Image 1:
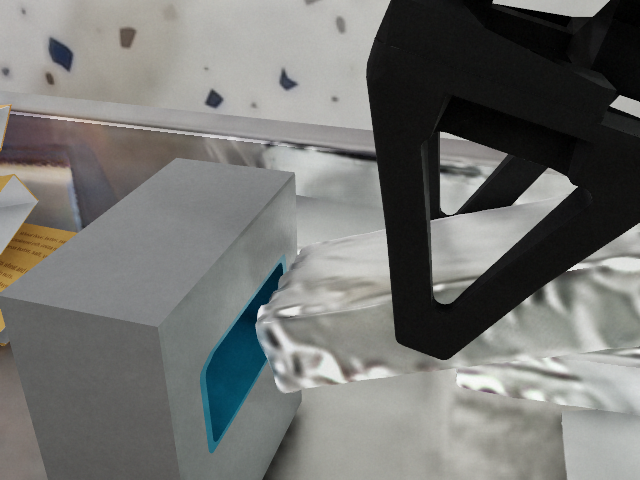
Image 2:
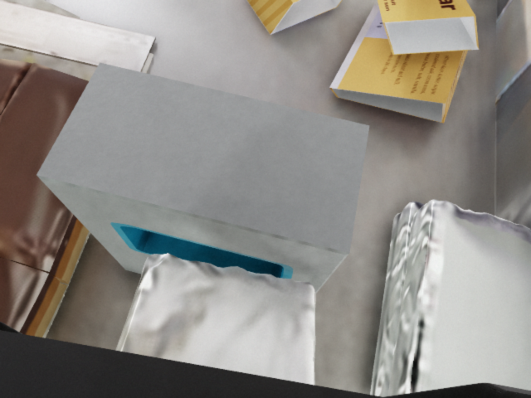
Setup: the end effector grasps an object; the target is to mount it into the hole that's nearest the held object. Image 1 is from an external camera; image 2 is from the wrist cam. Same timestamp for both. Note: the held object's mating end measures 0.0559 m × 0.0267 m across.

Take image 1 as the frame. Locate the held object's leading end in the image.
(286, 313)
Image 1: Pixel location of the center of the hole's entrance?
(251, 345)
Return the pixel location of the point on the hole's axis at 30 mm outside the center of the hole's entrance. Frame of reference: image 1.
(345, 363)
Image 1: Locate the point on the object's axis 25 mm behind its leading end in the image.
(362, 301)
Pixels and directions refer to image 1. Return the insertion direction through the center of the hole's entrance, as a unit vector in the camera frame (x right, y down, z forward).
[-0.95, -0.14, 0.27]
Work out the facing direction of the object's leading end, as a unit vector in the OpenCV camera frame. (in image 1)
[-0.93, 0.18, 0.31]
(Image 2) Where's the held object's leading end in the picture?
(230, 281)
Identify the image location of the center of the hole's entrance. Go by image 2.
(204, 257)
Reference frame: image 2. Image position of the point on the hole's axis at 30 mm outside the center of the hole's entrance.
(177, 341)
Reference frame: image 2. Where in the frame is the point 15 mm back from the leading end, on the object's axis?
(223, 322)
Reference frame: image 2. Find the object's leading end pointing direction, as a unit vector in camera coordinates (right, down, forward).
[0.10, -0.73, 0.68]
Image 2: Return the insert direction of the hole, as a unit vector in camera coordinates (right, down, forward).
[0.23, -0.87, 0.43]
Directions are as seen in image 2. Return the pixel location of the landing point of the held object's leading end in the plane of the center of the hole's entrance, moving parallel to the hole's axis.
(236, 261)
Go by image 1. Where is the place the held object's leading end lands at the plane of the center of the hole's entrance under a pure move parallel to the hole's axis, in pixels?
(265, 309)
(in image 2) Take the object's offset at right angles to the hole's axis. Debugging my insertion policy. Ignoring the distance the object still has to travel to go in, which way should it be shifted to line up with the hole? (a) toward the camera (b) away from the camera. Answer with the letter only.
b
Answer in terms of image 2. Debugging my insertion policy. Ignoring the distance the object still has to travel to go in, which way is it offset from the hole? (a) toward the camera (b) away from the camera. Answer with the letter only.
a
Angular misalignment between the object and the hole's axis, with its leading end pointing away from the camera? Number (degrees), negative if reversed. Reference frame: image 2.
+18
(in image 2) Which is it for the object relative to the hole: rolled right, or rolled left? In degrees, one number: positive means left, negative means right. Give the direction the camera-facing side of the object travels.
-6
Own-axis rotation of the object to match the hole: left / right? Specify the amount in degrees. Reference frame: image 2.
6 degrees left
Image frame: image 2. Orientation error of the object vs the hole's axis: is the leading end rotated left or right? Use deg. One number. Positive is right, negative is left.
-4
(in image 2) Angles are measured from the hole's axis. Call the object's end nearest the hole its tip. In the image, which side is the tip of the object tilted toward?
Left
